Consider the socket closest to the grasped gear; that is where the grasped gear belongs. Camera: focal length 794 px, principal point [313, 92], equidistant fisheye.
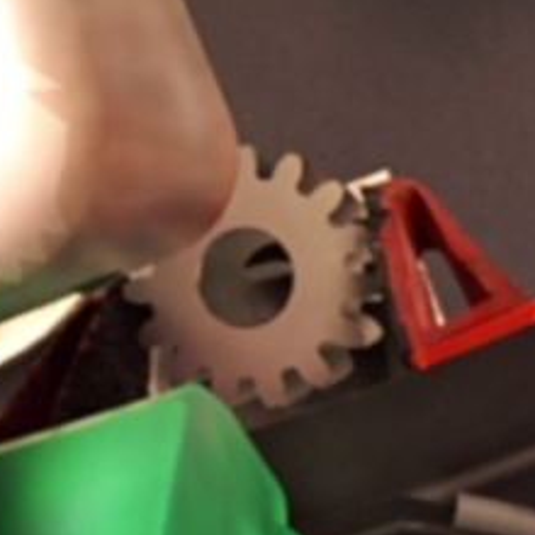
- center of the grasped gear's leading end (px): [280, 282]
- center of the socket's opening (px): [275, 372]
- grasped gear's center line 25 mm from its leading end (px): [245, 277]
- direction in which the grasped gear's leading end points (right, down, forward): [0.18, 0.26, 0.95]
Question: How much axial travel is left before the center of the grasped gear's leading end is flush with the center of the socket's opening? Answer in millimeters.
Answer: Hard to tell from nearly end-on: about 0 to 13 mm. A side view would settle it.
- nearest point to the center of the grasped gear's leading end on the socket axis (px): [266, 371]
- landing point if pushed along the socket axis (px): [289, 287]
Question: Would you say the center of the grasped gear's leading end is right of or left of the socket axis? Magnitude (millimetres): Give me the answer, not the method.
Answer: right, 2.6 mm
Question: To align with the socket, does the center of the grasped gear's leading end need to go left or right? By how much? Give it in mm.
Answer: left, 2.6 mm
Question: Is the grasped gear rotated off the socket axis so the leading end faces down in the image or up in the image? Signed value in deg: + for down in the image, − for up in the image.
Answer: -6
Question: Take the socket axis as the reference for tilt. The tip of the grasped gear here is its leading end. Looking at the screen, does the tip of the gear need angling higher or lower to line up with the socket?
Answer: Lower
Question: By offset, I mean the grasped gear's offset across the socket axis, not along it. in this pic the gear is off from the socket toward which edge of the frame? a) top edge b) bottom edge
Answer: a
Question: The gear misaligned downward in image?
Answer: No
